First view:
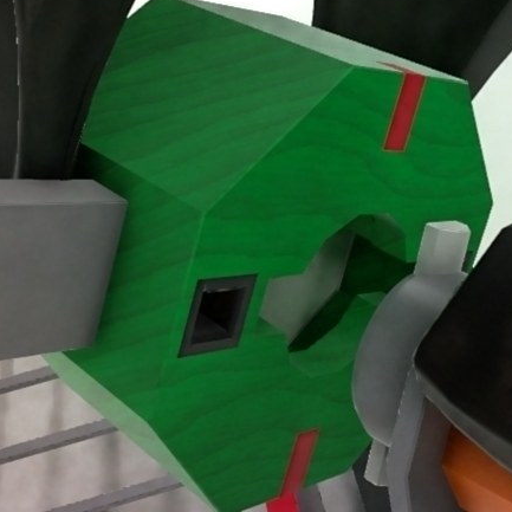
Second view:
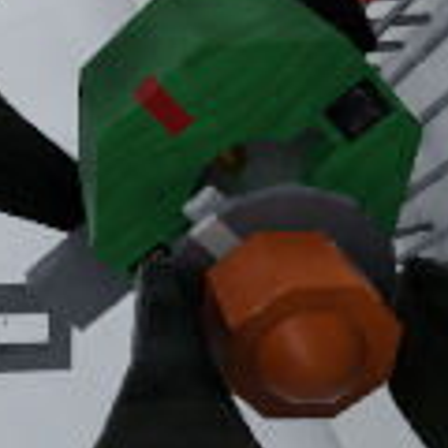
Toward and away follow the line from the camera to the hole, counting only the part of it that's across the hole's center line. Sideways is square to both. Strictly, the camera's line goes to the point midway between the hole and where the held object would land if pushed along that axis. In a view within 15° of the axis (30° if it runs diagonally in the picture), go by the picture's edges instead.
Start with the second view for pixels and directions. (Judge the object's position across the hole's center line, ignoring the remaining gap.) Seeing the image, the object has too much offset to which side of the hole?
The left
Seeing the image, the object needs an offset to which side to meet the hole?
The right
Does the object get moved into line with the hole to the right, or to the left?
right
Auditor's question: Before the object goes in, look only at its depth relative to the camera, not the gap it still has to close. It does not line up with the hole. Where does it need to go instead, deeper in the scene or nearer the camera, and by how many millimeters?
Nearer the camera, 1.5 mm
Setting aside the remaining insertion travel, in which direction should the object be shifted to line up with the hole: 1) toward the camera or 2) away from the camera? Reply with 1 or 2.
1
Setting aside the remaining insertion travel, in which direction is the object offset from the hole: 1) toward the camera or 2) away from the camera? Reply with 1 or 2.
2
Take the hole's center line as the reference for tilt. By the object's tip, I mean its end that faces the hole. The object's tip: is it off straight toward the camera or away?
Away, by 4°.
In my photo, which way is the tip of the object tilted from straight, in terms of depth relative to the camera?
Away from the camera
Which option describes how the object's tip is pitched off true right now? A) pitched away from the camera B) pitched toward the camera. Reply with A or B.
A
